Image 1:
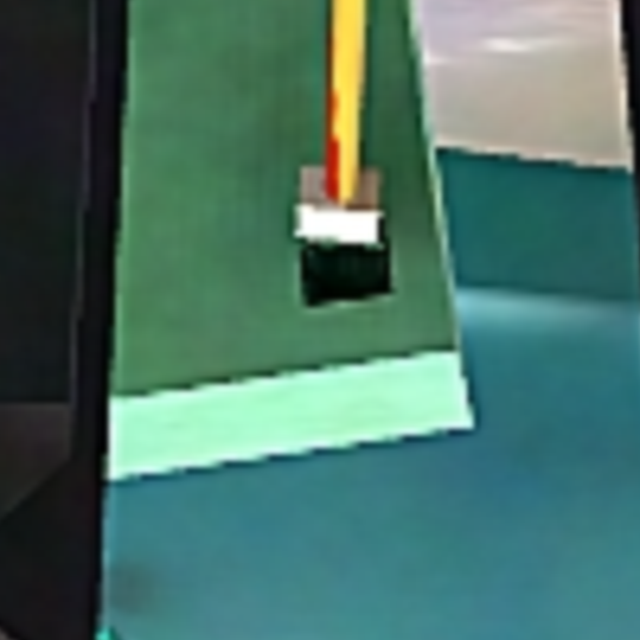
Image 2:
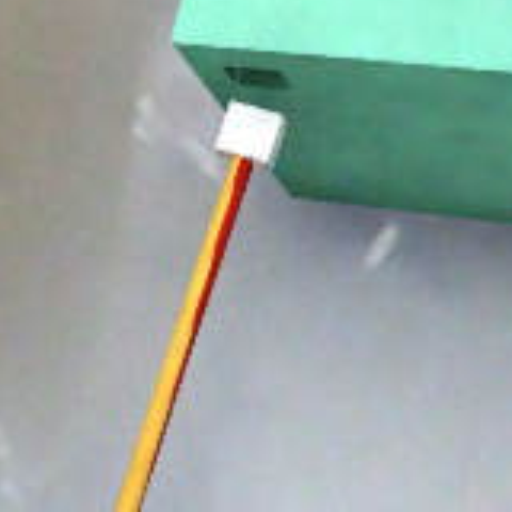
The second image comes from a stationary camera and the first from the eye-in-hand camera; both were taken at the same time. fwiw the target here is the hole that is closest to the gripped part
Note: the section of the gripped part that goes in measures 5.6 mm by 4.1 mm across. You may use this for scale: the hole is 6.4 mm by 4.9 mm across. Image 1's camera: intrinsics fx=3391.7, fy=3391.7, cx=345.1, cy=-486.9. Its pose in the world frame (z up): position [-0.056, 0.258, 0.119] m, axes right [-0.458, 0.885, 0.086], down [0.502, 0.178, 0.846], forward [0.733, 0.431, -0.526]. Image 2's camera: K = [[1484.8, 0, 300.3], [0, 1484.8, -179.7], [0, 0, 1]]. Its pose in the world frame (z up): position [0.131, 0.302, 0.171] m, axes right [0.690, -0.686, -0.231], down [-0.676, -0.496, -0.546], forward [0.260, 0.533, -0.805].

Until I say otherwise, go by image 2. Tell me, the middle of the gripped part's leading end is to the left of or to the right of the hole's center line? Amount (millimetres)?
1.0 mm right

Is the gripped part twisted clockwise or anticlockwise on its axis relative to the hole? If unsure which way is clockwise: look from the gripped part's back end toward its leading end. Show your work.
Across its leading end, its midline runs from (234, 104) to (285, 119)
Matched to the hole, that would run from (235, 106) to (285, 117)
So it's rolled about 10° clockwise
Final answer: Clockwise

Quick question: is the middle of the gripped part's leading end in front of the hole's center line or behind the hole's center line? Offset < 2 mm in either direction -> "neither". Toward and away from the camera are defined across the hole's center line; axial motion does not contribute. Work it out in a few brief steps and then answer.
Image 2: leading end at (259, 112), hole at (257, 78)
Image 1: leading end at (338, 216), hole at (345, 268)
Let g be the gap along the axis, d the offset away from image 2's camera, and s the offset to the right in image 2
s ≈ 1.0 mm
In image 2 it looks 3.2 mm out along the axis: 0.94 g + 0.35 d = 3.2
In image 1 it looks 3.6 mm out along the axis: 0.34 g + 0.81 d + 0.48 s = 3.6
Solving: g = 2.3 mm, d = 2.9 mm
Final answer: Behind

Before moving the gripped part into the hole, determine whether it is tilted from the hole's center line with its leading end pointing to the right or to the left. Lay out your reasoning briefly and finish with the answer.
Leading end at (259, 112)
30 mm back along its center line: (152, 410)
If it were straight, that would be at (188, 420)
The difference has a component of 36.9 px to the left
At about 10.96 px/mm, that's 36.9 / 10.96 = 3.4 mm
Its back end leans asin(3.4 / 30) = 7° that way, so its leading end points to the right
Final answer: Right
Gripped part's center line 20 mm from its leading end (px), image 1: (342, 117)
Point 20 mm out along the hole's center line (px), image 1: (315, 169)
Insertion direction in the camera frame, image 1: [0.10, 0.52, 0.85]
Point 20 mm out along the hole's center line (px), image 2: (211, 275)
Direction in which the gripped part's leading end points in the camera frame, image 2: [0.31, -0.81, 0.49]
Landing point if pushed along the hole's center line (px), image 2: (264, 90)
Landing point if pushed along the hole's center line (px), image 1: (342, 227)
